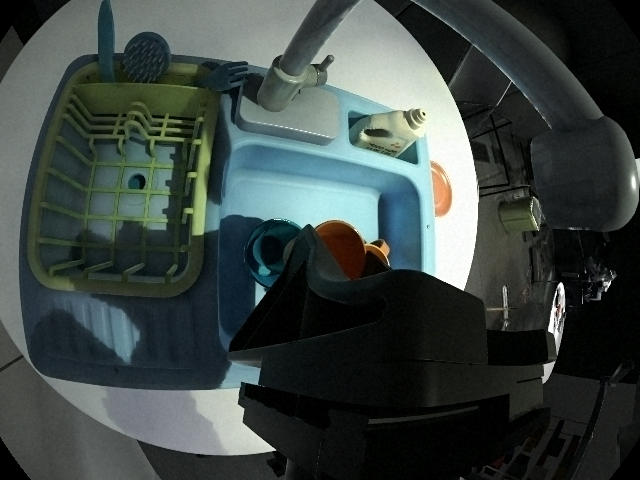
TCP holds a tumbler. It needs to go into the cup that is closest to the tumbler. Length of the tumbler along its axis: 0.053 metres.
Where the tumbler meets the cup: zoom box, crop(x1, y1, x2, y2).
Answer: crop(210, 160, 350, 300)
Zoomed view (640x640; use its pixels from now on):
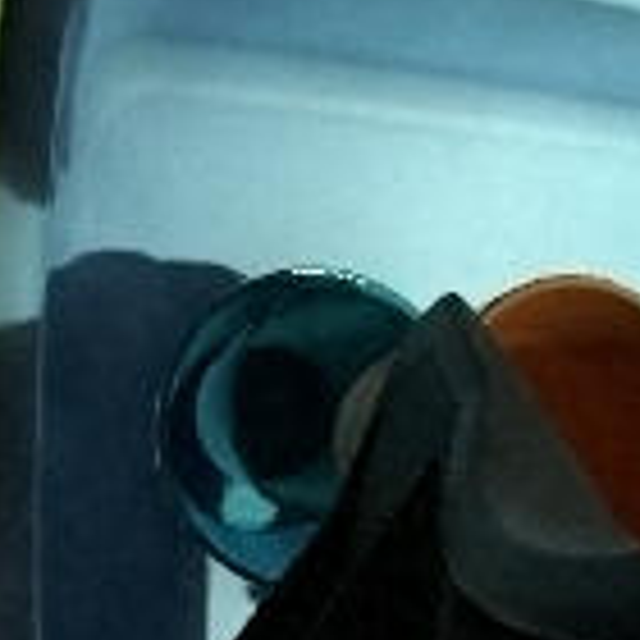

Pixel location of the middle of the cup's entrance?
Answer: (346, 404)

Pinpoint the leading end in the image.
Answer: (419, 444)

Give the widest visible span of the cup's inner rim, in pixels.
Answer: 229

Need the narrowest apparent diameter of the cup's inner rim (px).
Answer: 215

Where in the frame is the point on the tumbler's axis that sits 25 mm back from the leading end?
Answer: (487, 441)

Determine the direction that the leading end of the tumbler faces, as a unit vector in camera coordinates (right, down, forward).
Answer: [-0.45, 0.07, 0.89]

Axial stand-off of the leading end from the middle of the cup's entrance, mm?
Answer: 7 mm

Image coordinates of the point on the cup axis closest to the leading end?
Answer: (360, 402)

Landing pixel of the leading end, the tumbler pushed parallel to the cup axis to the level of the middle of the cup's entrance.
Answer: (404, 444)

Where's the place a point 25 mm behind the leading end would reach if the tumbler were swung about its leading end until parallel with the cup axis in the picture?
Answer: (485, 443)

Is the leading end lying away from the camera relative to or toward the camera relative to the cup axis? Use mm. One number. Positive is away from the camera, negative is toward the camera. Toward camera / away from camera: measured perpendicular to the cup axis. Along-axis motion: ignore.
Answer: 10
